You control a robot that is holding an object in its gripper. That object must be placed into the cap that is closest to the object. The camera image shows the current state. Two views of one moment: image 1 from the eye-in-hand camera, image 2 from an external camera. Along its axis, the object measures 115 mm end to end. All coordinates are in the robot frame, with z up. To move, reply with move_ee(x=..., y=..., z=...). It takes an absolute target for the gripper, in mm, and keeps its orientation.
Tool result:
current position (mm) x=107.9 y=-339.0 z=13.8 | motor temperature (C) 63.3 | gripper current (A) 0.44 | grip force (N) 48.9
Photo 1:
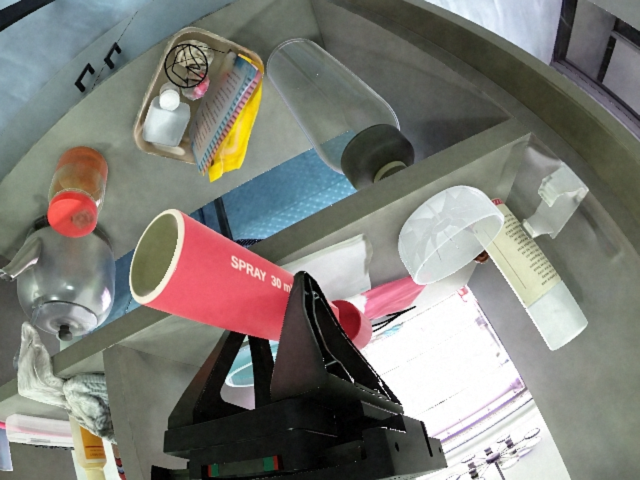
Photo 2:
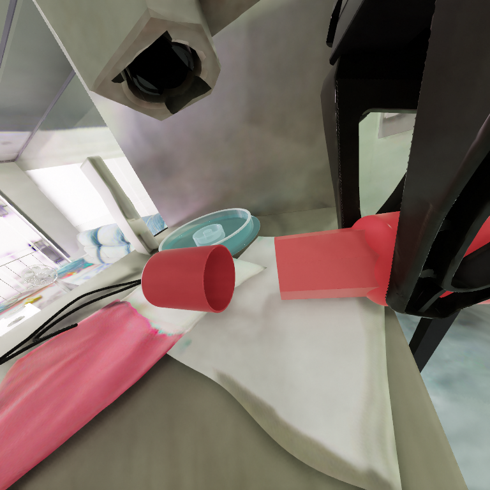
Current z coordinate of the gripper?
13.8
